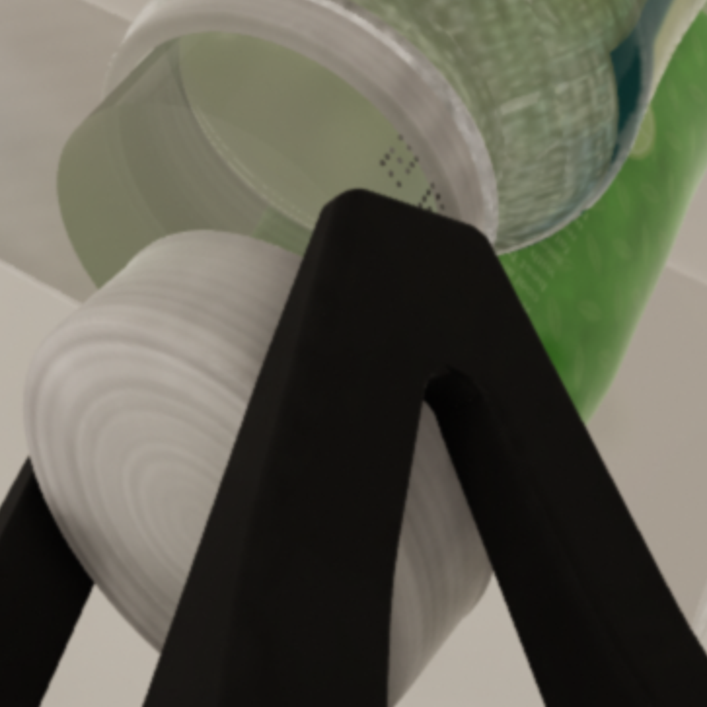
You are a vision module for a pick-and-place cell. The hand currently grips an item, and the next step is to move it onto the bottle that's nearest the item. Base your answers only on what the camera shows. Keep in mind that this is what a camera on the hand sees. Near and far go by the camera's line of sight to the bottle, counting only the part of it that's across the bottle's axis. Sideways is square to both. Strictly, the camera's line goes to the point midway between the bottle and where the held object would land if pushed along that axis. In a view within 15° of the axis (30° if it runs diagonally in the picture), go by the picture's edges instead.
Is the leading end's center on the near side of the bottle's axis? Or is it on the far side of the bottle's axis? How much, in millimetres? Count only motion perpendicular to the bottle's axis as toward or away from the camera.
Far side, 2.4 mm
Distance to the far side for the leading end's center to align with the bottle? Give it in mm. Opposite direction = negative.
-2.4
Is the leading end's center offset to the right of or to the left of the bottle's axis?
Right
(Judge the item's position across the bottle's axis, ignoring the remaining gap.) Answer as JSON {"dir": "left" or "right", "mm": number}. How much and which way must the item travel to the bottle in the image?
{"dir": "left", "mm": 14.1}
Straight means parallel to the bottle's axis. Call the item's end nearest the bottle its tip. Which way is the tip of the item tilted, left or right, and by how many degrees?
Right, 9 degrees
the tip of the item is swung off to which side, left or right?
right
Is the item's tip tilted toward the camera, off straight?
No.
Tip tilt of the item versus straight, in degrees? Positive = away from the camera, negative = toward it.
+2°
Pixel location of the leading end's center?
(288, 435)
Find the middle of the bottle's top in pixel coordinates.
(213, 260)
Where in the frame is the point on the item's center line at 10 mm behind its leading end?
(218, 509)
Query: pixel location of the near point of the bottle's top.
(280, 153)
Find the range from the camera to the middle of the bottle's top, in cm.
13.7 cm
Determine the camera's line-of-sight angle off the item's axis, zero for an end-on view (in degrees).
55 deg
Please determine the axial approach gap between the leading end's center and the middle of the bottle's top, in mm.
8.1 mm
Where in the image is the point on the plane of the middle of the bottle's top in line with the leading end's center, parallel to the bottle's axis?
(331, 369)
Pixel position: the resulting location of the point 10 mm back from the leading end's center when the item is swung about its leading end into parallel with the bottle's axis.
(230, 524)
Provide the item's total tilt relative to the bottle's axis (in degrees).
9 deg
